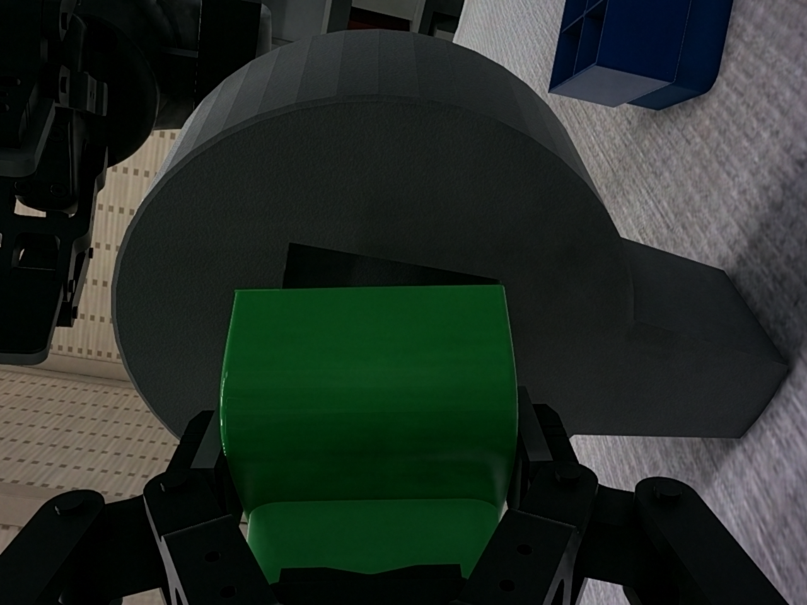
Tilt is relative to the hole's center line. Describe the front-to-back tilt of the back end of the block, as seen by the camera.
Leaning away from the camera
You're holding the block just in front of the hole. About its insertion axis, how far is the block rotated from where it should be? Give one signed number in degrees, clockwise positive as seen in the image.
-13°
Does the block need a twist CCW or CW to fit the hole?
It needs a 13° twist CW.
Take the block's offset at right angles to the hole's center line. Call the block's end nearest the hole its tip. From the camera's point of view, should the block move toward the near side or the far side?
Toward the far side.
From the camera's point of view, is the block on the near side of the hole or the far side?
The near side.
